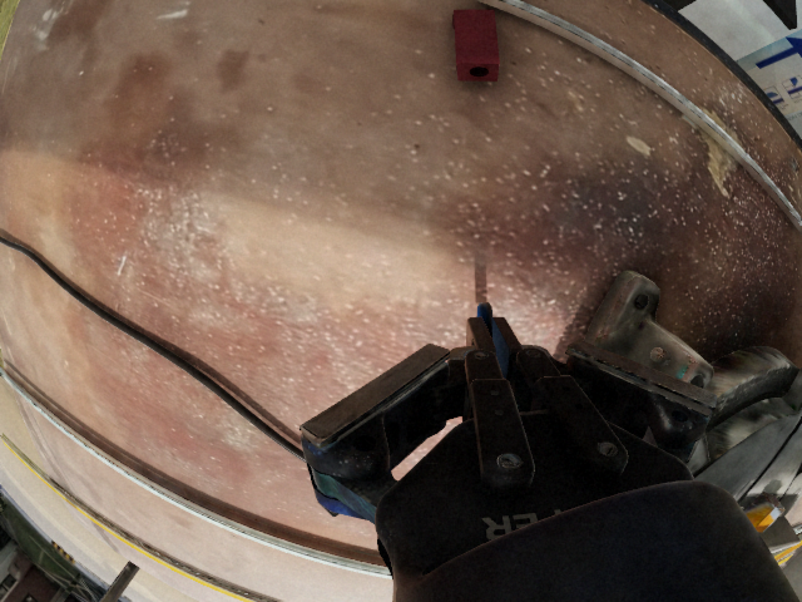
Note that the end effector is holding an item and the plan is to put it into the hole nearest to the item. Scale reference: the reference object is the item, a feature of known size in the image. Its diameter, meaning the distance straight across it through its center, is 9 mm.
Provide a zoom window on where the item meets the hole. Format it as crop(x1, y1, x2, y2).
crop(220, 10, 650, 440)
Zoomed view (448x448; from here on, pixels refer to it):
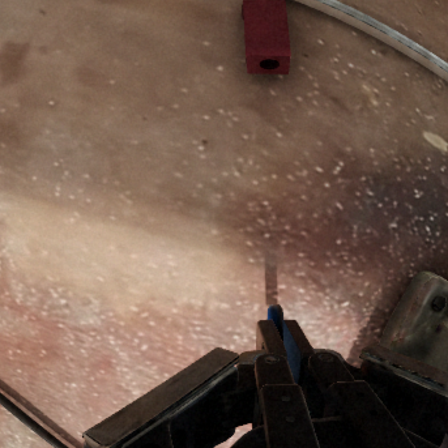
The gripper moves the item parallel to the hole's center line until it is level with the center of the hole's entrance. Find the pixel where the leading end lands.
(273, 64)
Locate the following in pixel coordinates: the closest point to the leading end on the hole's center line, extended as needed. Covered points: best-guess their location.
(270, 304)
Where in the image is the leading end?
(274, 304)
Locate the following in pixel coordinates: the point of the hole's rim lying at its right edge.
(279, 64)
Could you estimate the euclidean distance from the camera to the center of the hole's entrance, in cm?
20.6 cm
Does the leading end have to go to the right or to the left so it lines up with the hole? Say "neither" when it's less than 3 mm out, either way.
neither
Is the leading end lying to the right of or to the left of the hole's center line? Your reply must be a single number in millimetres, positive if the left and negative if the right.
-2
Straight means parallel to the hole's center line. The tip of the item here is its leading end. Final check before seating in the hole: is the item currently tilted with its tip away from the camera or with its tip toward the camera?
It is tilted with its tip 15.7° away from the camera.
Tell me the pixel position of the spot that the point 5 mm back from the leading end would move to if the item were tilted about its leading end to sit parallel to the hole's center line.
(274, 315)
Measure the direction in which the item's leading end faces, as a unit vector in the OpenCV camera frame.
[0.00, -0.98, 0.19]
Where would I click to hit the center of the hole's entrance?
(269, 64)
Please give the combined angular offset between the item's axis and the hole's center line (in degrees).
16.4 degrees
